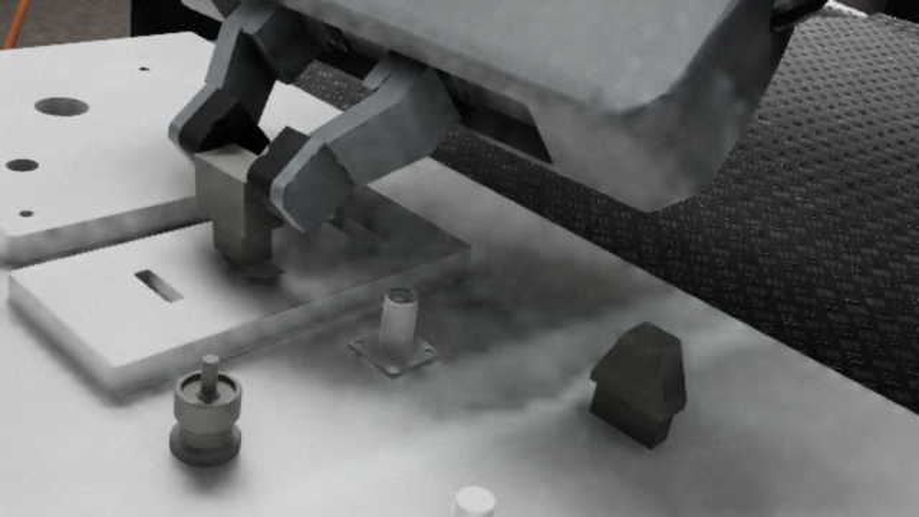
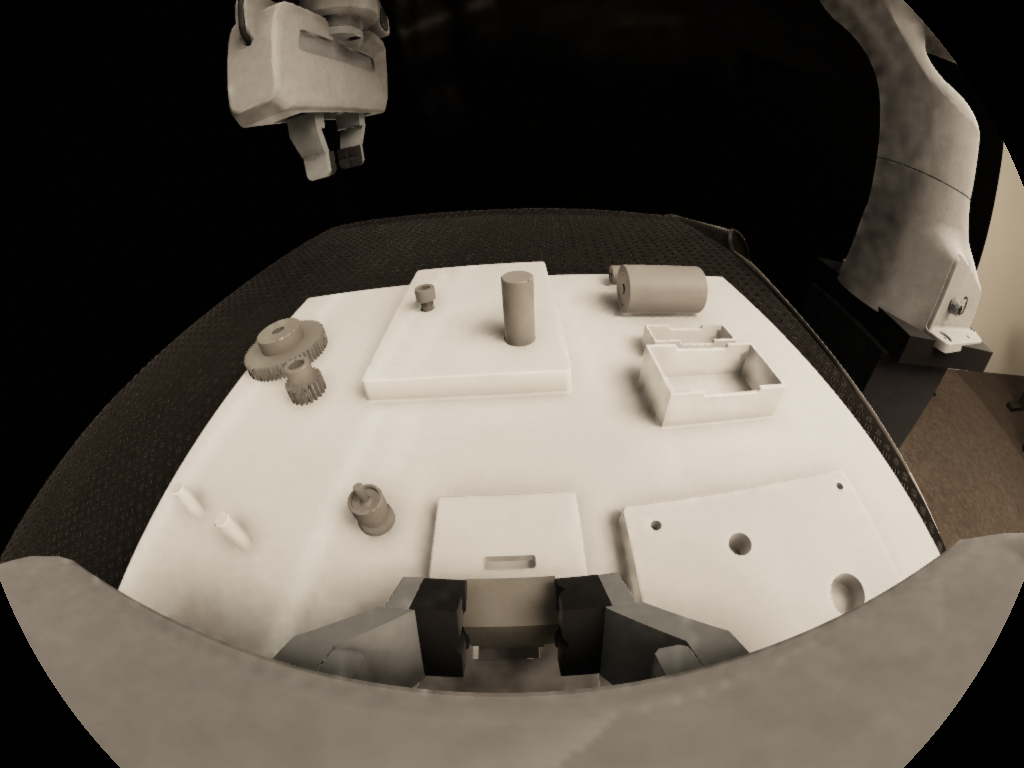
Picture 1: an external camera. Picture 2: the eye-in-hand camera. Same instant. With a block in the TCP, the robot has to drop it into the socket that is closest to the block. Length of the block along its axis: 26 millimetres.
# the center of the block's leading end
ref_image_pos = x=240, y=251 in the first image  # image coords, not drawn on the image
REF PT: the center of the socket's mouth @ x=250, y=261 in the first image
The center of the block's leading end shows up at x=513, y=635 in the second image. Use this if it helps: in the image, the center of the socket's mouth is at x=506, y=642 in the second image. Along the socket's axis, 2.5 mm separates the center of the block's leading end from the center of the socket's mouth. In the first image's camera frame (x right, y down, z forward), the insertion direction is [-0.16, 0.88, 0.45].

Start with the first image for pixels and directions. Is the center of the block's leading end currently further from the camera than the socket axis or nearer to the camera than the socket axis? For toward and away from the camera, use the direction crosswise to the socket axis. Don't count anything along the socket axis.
Further

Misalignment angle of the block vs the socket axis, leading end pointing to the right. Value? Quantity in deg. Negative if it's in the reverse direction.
4

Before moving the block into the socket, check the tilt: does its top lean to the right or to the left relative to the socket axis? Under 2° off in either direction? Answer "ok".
Left
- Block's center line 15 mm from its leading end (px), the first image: x=239, y=200
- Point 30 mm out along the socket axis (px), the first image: x=257, y=157
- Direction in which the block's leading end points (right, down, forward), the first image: [-0.09, 0.87, 0.49]
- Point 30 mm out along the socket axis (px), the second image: x=496, y=614
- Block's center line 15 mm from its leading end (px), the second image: x=511, y=617
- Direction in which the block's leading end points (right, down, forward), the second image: [0.02, 0.83, 0.56]
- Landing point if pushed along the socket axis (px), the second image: x=513, y=637
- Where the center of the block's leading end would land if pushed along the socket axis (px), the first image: x=239, y=259

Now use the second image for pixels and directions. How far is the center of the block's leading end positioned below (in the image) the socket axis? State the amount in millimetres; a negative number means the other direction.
-2

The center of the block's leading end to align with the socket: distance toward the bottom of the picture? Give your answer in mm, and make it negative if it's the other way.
2
